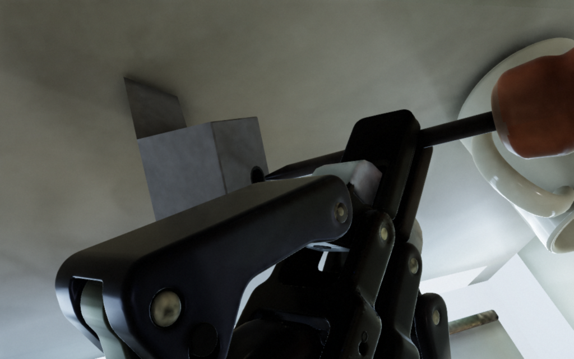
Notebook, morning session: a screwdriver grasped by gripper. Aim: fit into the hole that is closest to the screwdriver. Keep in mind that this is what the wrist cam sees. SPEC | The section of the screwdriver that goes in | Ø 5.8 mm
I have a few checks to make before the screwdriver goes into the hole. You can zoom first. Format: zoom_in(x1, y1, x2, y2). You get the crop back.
zoom_in(230, 140, 330, 240)
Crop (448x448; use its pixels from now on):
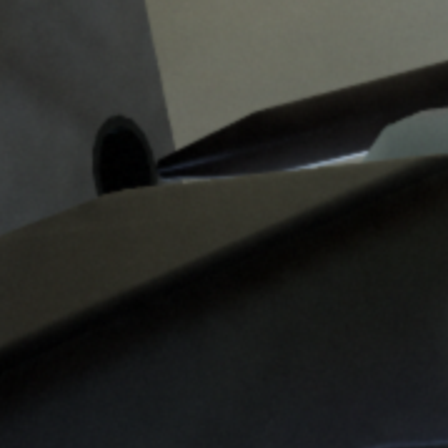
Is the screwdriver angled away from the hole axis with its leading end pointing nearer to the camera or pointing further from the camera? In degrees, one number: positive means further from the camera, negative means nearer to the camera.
+8
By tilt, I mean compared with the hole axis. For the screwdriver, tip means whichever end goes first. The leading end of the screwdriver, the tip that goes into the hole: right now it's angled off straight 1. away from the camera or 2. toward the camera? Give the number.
1
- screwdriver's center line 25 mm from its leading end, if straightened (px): [417, 130]
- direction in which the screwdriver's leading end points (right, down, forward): [-0.78, 0.19, 0.60]
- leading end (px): [163, 169]
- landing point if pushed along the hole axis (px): [149, 171]
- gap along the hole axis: 2 mm
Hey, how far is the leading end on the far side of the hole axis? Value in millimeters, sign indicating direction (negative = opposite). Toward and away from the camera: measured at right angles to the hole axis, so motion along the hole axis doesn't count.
+4
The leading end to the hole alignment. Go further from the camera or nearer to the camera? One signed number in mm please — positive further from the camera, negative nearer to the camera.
-4
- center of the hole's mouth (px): [125, 173]
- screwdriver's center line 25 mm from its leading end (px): [393, 110]
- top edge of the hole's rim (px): [118, 125]
